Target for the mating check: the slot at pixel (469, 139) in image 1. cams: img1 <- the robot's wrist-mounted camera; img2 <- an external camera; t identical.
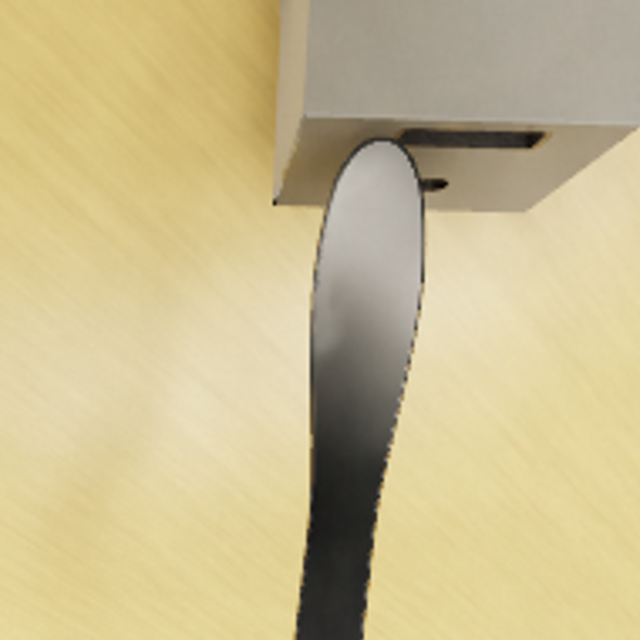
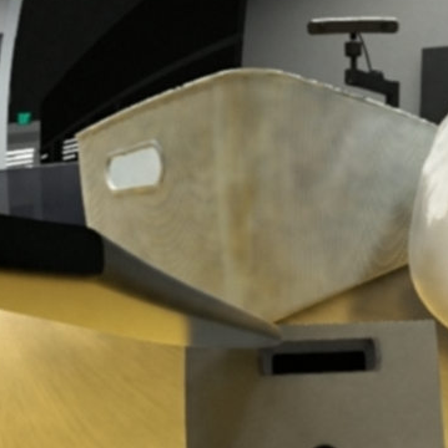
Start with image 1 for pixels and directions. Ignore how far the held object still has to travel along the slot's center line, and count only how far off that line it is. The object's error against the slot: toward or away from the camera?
Toward
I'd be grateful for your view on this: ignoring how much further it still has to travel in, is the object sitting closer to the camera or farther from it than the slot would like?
closer
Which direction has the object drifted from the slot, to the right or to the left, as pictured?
It has drifted to the left.
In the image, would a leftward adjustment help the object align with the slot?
No
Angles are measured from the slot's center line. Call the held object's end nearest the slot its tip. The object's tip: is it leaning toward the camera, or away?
toward
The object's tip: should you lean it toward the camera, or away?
away
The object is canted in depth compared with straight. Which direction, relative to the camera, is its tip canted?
Toward the camera
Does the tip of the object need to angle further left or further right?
Further left
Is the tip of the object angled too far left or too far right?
Too far right
